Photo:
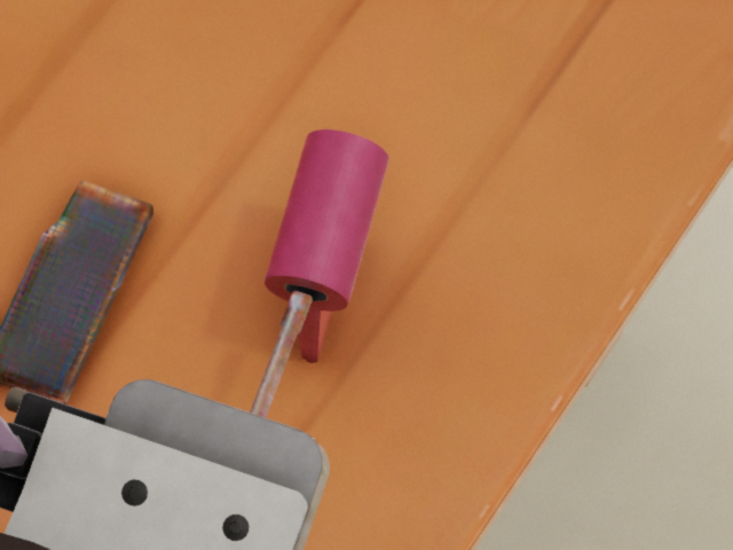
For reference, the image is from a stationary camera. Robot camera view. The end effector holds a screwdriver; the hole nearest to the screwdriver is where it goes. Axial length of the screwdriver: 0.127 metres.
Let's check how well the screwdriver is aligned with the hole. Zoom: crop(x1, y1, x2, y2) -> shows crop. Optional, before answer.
crop(210, 260, 380, 430)
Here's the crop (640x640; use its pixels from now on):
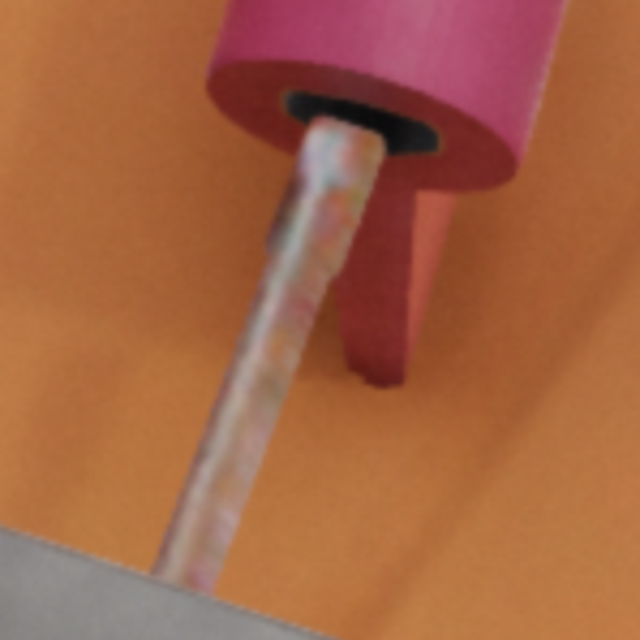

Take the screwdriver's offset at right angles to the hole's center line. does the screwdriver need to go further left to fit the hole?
no

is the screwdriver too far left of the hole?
yes

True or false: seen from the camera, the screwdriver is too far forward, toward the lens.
True

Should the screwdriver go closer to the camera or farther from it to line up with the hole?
Farther

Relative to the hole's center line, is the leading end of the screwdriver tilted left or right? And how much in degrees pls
4° right
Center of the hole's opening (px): [361, 126]
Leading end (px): [350, 127]
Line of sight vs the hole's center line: 71°
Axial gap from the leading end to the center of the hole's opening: 1 mm
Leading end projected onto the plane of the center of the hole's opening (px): [356, 108]
